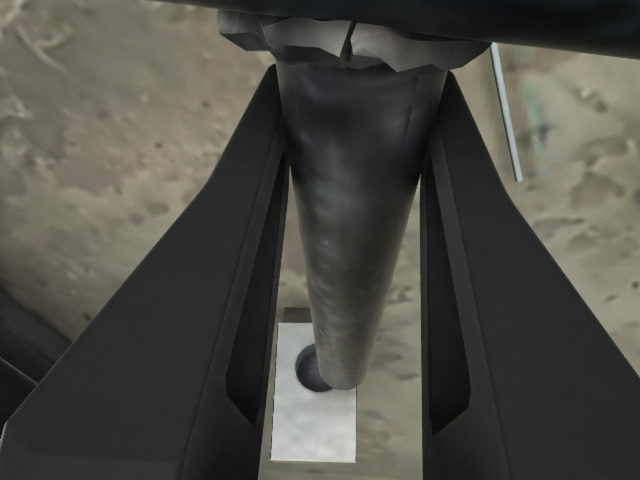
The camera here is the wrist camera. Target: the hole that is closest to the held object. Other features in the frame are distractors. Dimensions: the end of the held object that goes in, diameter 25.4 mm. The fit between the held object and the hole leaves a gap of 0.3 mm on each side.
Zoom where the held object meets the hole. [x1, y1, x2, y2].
[220, 260, 400, 440]
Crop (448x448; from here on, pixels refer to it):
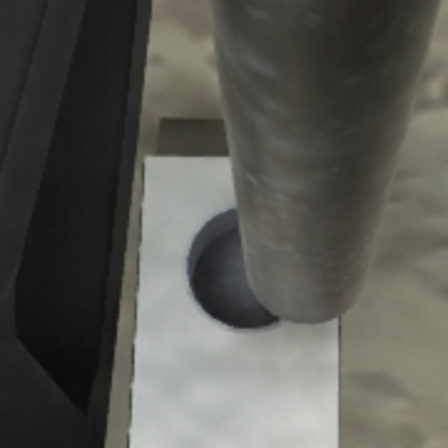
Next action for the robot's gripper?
Shift the held object 12.3 mm left and 1.8 mm up in the image. Then slide it straight in.
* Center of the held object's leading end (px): (307, 262)
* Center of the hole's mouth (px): (248, 266)
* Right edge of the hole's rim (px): (310, 266)
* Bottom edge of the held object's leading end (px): (308, 325)
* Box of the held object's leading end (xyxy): [245, 201, 369, 324]
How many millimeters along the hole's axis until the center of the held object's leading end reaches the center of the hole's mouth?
Hard to tell when looking along the axis: roughly 0 to 19 mm. A side view would settle it.
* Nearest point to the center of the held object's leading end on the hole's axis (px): (246, 253)
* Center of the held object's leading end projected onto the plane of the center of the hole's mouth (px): (306, 274)
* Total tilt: 1°
